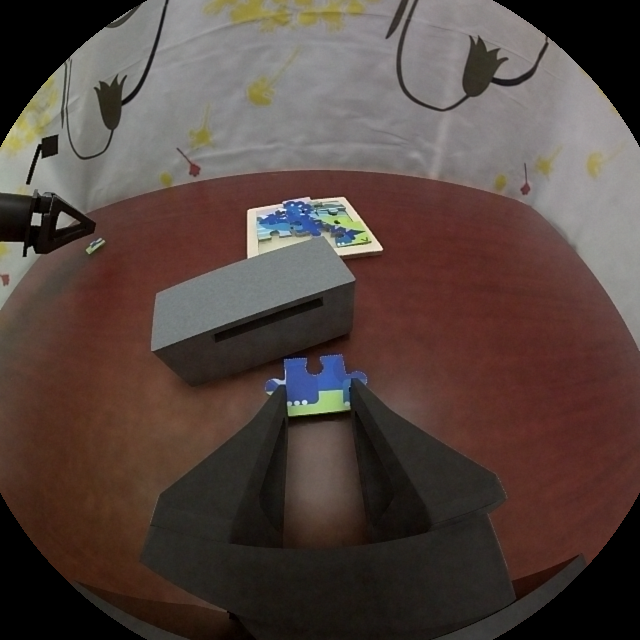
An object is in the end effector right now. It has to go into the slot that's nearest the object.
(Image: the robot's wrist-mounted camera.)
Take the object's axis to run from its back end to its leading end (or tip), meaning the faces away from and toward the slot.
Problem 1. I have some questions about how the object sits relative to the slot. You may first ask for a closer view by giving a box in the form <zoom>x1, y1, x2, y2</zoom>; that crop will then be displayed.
<zoom>150, 230, 460, 540</zoom>
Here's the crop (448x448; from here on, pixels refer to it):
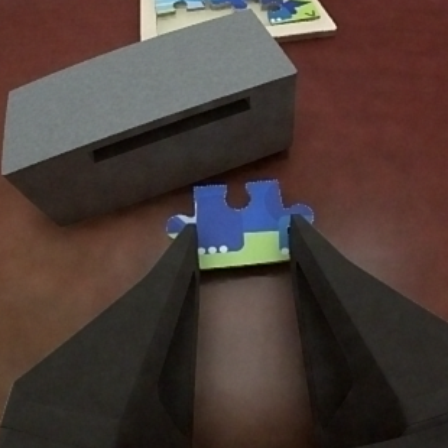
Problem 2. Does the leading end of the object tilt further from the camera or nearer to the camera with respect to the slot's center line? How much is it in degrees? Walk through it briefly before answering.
If it were straight, the object would be seen about 62° from end-on
It's seen about 62° from end-on
Its back end leans 62 - 62 = 0°
So: 0 degrees
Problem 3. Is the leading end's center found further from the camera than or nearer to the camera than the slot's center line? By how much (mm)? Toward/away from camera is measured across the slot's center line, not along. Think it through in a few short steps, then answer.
Leading end at (235, 185), slot at (169, 130)
Gap along the axis ≈ 11.3 mm
Pushed straight in, it lands at (225, 160)
Its miss has a component of 47.8 px further from the camera
Scale that way ≈ 1.76 px/mm
Offset = 47.8 / 1.76 = 27.2 mm
So: 27.2 mm further
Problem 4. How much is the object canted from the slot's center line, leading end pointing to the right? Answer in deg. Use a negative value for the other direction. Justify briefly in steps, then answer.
Leading end at (235, 185)
20 mm back along its center line: (242, 238)
If it were straight, that would be at (257, 234)
The difference has a component of 15.0 px to the left
At about 3.08 px/mm, that's 15.0 / 3.08 = 4.9 mm
Its back end leans asin(4.9 / 20) = 14° that way, so its leading end points to the right
So: +14
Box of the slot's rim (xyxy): [86, 96, 250, 163]
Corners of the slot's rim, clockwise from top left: (86, 152), (249, 96), (250, 109), (94, 163)
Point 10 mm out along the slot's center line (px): (178, 155)
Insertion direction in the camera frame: [-0.36, -0.73, 0.58]
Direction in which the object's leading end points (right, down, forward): [-0.13, -0.79, 0.60]
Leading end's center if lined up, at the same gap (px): (179, 158)
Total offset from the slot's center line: 30.3 mm
